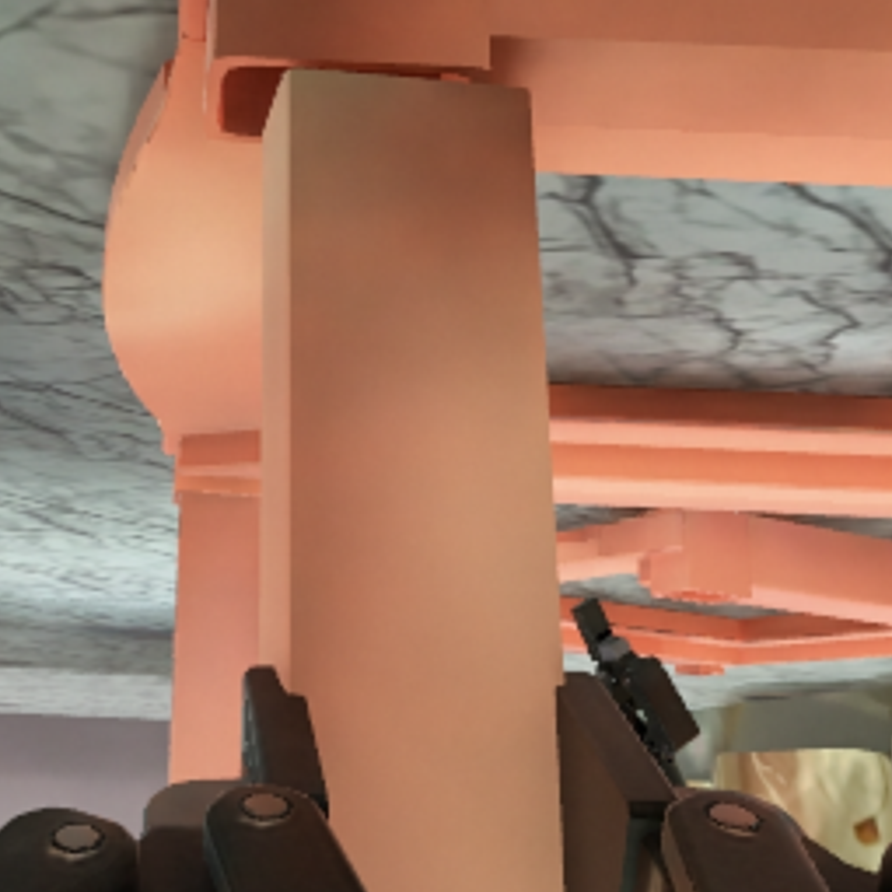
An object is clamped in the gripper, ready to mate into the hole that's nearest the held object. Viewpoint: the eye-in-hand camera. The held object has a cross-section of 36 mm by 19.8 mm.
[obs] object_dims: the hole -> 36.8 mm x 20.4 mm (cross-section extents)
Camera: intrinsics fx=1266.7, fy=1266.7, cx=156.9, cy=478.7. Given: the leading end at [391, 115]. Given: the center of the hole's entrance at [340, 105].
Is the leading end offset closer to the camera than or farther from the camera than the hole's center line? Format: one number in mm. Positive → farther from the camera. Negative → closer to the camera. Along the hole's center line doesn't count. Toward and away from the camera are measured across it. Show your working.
Leading end at [391, 115], hole at [340, 105]
Gap along the axis ≈ 2.3 mm
Pushed straight in, it lands at [391, 101]
Its miss has a component of 2.4 px closer to the camera
Scale that way ≈ 3.52 px/mm
Offset = 2.4 / 3.52 = 0.7 mm
=> -0.7

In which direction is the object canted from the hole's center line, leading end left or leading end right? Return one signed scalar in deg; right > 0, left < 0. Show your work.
Leading end at [391, 115]
50 mm back along its center line: [399, 436]
If it were straight, that would be at [392, 439]
The difference has a component of 7.1 px right
At about 7.34 px/mm, that's 7.1 / 7.34 = 1.0 mm
Its tail end leans asin(1.0 / 50) = 1° that way, so its leading end points left
=> -1

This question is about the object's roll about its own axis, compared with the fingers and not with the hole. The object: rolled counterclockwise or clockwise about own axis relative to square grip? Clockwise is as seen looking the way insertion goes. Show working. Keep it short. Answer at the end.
Across its leading end, its midline runs from [272, 105] to [509, 124]
Square in the fingers, that would run from [270, 113] to [513, 117]
So it's rolled about 7° clockwise
=> Clockwise

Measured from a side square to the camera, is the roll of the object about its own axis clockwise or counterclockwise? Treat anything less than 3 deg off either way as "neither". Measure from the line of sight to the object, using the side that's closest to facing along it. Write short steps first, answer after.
Across its leading end, its midline runs from [272, 105] to [509, 124]
Square to the camera, that would run from [270, 124] to [517, 105]
So it's rolled about 17° clockwise
=> Clockwise

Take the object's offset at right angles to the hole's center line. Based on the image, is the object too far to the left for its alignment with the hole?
No

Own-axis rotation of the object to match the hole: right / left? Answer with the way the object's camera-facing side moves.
Left

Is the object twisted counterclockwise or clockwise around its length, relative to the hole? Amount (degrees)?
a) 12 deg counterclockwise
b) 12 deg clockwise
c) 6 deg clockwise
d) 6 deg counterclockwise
c

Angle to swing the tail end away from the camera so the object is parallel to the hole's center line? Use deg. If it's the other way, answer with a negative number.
1
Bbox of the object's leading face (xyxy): [259, 66, 534, 157]
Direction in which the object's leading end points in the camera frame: [0.03, -0.96, 0.26]
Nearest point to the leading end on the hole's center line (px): [340, 119]
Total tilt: 2 deg
